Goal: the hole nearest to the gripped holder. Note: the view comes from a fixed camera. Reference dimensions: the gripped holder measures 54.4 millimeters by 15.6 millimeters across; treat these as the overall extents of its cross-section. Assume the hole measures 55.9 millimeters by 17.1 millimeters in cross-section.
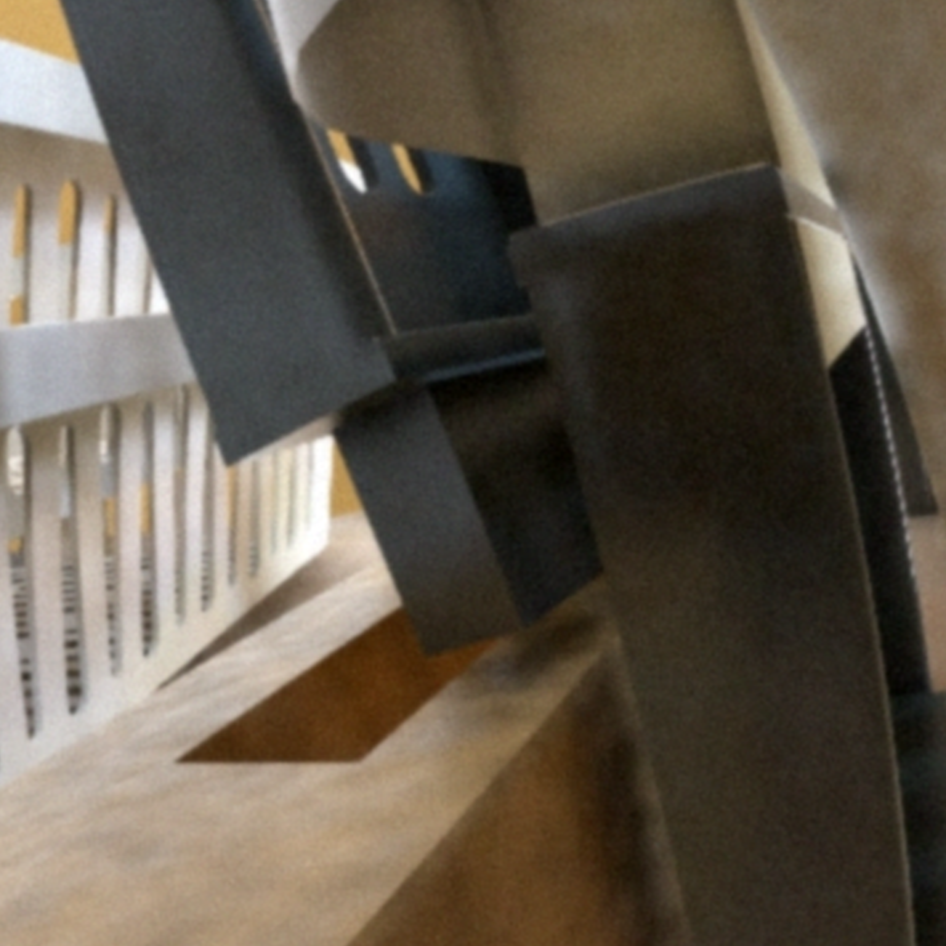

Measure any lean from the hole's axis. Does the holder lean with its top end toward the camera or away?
away

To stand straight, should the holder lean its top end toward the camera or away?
toward

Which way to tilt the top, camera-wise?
Toward the camera.

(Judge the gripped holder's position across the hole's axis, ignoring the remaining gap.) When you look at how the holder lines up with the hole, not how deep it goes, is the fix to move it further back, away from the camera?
Yes

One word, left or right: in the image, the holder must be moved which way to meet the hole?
left

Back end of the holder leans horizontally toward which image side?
Left

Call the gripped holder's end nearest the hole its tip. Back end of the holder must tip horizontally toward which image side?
Right
